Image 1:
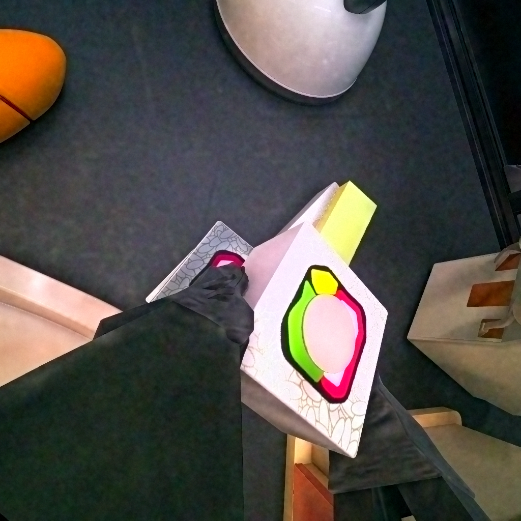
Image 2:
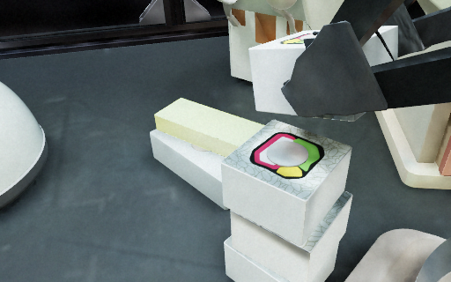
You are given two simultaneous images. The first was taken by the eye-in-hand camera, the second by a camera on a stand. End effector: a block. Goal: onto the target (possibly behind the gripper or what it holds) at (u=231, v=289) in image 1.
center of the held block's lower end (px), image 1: [266, 333]
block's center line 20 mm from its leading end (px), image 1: [318, 329]
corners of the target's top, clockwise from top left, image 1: [219, 218], [295, 280], [243, 365], [151, 301]
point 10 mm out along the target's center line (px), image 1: [239, 288]
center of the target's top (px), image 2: [287, 152]
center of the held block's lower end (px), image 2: [326, 102]
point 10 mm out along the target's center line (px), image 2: [288, 131]
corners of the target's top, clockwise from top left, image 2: [218, 160], [273, 117], [353, 145], [306, 200]
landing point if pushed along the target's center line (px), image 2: [321, 144]
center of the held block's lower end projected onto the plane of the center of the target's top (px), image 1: [245, 328]
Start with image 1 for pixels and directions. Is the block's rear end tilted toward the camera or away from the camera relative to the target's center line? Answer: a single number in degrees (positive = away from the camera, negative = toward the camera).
13
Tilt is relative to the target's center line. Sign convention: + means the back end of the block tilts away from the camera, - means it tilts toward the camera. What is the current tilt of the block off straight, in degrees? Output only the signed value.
+13
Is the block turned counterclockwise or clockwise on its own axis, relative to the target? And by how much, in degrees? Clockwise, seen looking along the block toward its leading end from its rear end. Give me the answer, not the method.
clockwise, 2°
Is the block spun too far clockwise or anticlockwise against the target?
clockwise
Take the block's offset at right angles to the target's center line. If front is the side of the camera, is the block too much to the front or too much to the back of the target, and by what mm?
Too much to the back, 6 mm.
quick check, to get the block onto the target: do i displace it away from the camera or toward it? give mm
toward the camera, 6 mm
